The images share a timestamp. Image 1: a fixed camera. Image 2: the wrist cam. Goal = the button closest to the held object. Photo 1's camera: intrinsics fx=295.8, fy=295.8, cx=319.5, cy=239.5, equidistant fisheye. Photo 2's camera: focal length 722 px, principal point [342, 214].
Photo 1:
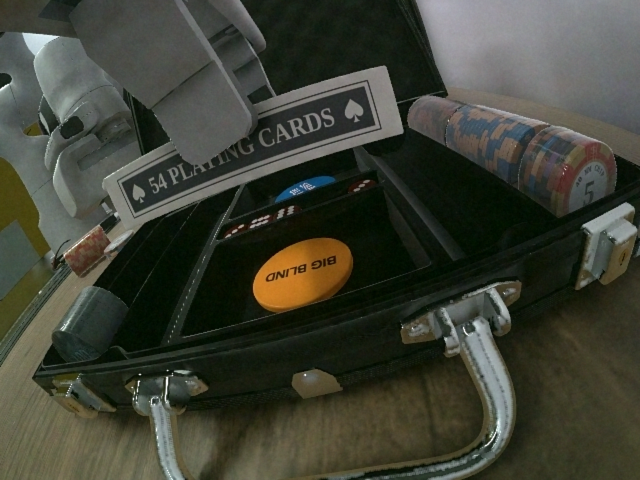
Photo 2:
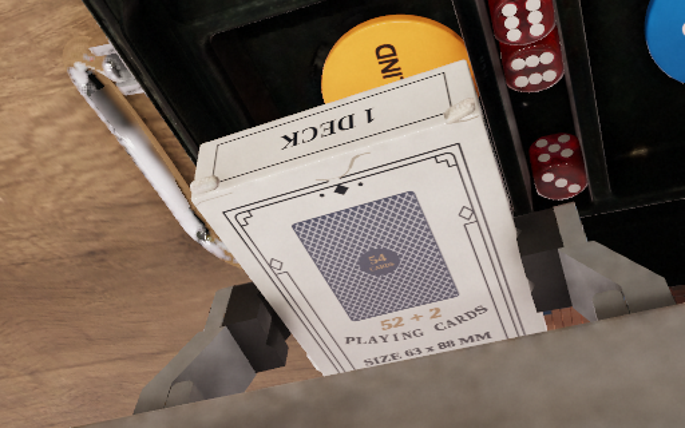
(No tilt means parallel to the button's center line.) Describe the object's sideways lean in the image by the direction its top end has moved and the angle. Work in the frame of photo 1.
Right, 3°
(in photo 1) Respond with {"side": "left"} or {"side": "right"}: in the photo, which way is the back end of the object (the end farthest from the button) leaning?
{"side": "right"}
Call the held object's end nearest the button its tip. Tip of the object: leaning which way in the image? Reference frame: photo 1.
Left
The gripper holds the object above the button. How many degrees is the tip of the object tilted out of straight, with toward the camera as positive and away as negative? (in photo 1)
+5°
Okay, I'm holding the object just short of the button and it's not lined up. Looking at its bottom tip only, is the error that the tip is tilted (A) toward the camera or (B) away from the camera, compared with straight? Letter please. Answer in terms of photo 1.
A
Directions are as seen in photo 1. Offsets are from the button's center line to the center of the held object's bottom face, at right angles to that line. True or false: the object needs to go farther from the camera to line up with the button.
True
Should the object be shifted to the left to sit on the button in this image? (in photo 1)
Yes
